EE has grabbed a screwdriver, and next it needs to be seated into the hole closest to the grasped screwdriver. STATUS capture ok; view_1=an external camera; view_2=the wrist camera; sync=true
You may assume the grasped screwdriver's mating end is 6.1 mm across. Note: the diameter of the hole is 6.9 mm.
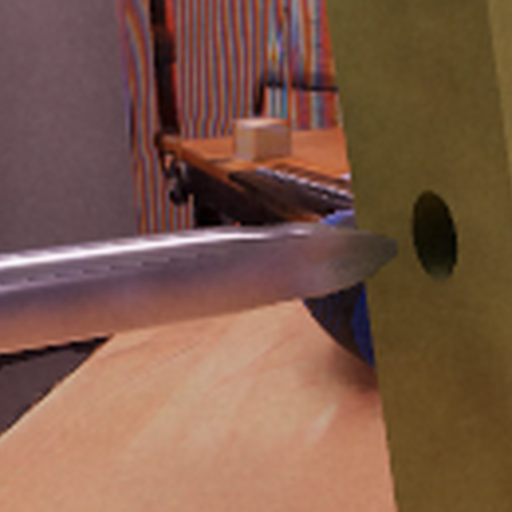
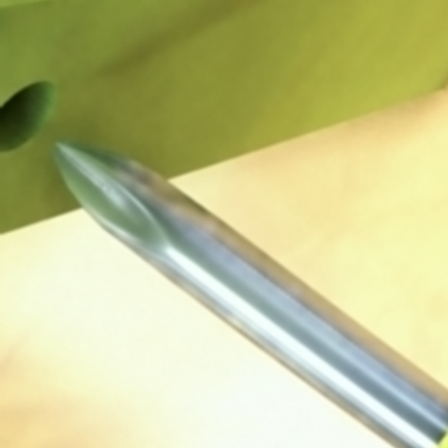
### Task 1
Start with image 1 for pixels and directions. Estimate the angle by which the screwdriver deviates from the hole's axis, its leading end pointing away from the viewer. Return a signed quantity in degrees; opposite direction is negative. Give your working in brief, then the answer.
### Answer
If it were straight, the screwdriver would be seen about 63° from end-on
It's seen about 60° from end-on
Its tail end leans 63 - 60 = 3° toward the viewer, so its leading end points away from the viewer
Final answer: 3

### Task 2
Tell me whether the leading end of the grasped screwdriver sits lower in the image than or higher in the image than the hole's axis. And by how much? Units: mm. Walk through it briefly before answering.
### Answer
Leading end at x=393, y=246, hole at x=433, y=236
Gap along the axis ≈ 3.4 mm
Pushed straight in, it lands at x=433, y=239
Its miss has a component of 3.2 px toward the bottom of the picture
Scale that way ≈ 13.34 px/mm
Offset = 3.2 / 13.34 = 0.2 mm
Final answer: 0.2 mm lower

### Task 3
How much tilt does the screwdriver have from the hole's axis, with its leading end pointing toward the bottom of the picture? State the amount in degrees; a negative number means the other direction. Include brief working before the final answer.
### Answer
Leading end at x=393, y=246
20 mm back along its center line: x=132, y=284
If it were straight, that would be at x=128, y=291
The difference has a component of 6.1 px toward the top of the picture
At about 15.26 px/mm, that's 6.1 / 15.26 = 0.4 mm
Its tail end leans asin(0.4 / 20) = 1° that way, so its leading end points toward the bottom of the picture
Final answer: 1
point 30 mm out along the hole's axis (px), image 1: x=26, y=305
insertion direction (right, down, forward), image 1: [0.90, -0.13, 0.42]
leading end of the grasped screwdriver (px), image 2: x=59, y=146
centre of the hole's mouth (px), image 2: x=22, y=117
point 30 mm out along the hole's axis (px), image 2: x=329, y=367
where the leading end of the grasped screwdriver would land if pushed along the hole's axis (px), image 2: x=24, y=118
